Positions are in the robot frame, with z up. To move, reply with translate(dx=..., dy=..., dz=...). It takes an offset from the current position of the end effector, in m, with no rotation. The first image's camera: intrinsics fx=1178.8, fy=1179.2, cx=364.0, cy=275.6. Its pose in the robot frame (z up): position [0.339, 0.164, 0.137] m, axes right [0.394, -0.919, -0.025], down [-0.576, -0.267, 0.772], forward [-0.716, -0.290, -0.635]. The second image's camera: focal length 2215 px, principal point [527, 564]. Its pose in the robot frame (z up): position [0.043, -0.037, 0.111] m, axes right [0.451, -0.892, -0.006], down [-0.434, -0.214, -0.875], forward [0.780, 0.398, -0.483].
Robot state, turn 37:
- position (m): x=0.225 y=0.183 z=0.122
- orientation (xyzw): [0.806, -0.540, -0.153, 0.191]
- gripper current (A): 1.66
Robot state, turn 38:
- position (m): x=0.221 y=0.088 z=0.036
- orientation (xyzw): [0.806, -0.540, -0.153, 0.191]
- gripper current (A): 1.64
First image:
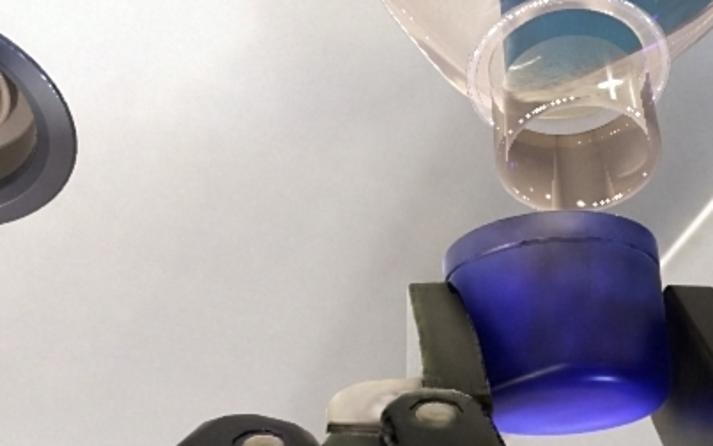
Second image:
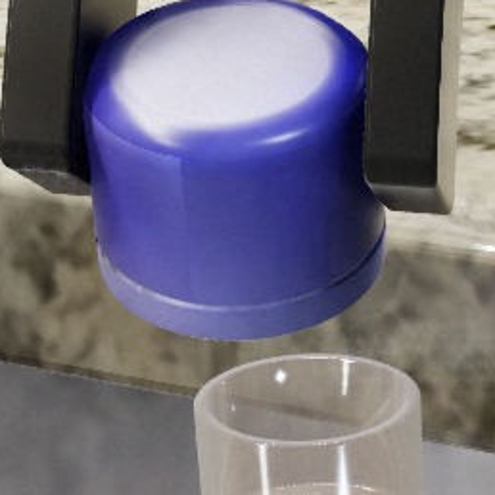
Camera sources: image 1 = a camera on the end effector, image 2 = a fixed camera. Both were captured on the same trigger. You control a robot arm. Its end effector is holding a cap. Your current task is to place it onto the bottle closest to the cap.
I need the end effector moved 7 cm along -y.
translate(dx=0.000, dy=-0.070, dz=0.000)
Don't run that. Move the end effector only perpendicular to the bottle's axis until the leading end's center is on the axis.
translate(dx=0.004, dy=-0.004, dz=0.000)
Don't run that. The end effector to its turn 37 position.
translate(dx=0.004, dy=0.095, dz=0.086)
